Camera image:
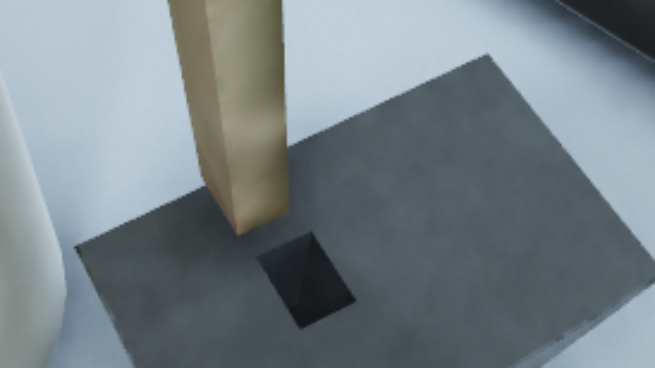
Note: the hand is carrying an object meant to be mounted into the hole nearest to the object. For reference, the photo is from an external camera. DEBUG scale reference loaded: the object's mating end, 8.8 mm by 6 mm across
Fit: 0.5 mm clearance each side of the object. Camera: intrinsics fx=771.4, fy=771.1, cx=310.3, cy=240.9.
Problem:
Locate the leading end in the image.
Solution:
(244, 195)
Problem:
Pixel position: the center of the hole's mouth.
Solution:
(306, 279)
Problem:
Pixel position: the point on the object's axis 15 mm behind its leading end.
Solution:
(234, 100)
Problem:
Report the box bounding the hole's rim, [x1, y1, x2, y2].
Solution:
[255, 229, 356, 331]
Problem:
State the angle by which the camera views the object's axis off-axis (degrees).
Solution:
35
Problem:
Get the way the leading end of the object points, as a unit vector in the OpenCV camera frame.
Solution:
[-0.01, 0.52, 0.86]
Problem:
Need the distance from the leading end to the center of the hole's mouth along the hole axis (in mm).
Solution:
5.1
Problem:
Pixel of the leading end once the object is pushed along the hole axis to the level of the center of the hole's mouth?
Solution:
(244, 216)
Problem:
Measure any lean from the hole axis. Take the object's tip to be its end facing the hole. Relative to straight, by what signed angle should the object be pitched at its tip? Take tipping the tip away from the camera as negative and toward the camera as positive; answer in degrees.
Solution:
-7°
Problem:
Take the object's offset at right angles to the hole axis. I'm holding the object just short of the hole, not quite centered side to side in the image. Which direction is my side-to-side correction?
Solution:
Rightward.
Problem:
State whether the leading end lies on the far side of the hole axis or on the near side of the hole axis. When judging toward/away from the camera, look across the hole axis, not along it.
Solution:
far side
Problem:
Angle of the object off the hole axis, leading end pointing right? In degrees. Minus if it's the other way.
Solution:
5
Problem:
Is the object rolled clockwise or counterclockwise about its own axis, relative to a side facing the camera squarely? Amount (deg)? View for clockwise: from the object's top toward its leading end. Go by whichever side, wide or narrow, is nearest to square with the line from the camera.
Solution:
23 degrees counterclockwise
